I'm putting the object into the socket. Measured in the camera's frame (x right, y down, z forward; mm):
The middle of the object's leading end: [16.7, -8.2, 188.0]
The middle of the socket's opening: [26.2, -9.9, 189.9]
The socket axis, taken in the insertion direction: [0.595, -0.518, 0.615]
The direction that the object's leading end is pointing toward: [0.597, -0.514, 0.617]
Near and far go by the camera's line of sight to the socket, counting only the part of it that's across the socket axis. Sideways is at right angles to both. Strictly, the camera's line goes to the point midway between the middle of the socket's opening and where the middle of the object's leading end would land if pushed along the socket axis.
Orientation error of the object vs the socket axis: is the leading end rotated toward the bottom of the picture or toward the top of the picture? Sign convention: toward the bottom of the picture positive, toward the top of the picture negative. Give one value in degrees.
0

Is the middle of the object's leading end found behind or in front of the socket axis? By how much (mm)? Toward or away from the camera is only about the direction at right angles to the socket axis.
behind, 3.3 mm

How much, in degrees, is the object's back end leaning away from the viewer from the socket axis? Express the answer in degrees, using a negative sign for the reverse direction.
0

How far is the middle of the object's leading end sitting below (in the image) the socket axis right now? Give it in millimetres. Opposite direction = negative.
-5.1
